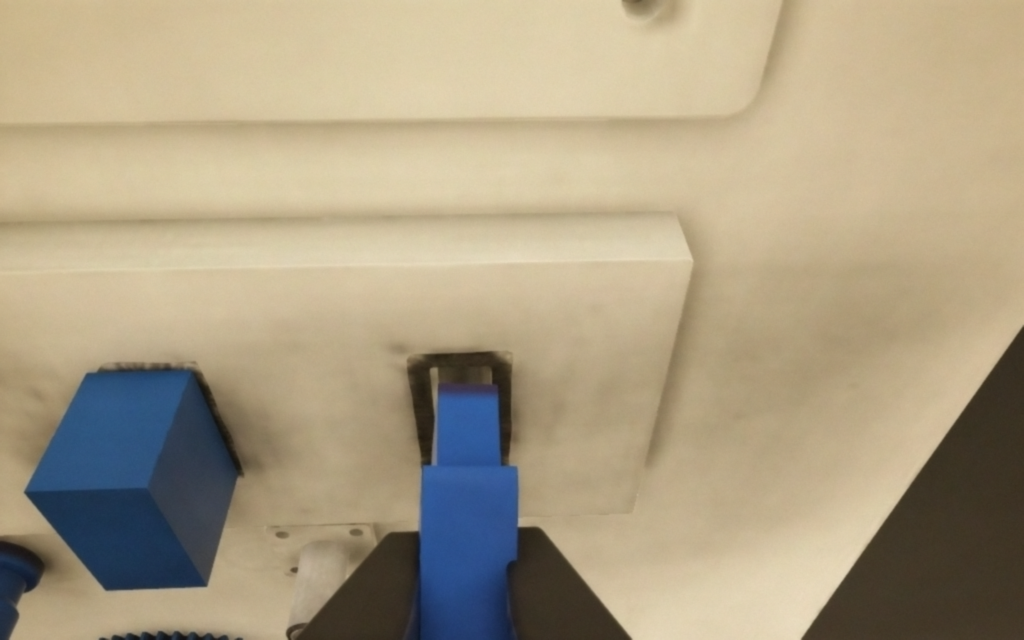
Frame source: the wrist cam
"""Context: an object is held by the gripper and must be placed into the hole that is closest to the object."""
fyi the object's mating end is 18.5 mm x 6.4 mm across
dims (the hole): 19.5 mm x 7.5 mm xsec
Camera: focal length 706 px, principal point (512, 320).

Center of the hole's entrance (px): (463, 418)
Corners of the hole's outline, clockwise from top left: (428, 367), (492, 365), (493, 462), (438, 464)
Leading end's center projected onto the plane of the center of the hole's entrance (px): (462, 394)
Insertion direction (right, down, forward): [-0.05, -0.69, 0.72]
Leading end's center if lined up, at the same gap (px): (463, 445)
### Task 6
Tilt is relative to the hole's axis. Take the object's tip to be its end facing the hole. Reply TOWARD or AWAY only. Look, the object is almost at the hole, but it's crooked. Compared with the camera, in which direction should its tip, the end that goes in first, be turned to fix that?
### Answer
AWAY
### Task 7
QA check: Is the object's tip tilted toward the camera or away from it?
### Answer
The tip is tilted 12° toward the camera.
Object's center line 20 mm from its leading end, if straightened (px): (460, 584)
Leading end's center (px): (461, 421)
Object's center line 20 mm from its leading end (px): (463, 599)
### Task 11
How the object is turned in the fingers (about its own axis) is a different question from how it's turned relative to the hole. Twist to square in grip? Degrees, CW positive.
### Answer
-6°
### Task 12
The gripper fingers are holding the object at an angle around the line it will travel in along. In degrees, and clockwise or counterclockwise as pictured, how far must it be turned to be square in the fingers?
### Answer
6 degrees, counterclockwise
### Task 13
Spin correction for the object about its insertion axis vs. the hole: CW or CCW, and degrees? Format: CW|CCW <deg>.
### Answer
CCW 6
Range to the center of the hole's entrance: 9.1 cm
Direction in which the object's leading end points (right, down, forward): [-0.05, -0.83, 0.56]
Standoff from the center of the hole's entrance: 4.2 mm
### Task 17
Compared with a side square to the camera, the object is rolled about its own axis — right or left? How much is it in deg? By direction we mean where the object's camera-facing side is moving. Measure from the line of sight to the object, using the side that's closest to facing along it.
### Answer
Right, 4°
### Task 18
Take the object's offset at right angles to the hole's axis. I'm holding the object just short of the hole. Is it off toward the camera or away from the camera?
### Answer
It's off toward the camera.
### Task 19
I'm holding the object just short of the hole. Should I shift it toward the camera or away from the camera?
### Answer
I should shift it away from the camera.
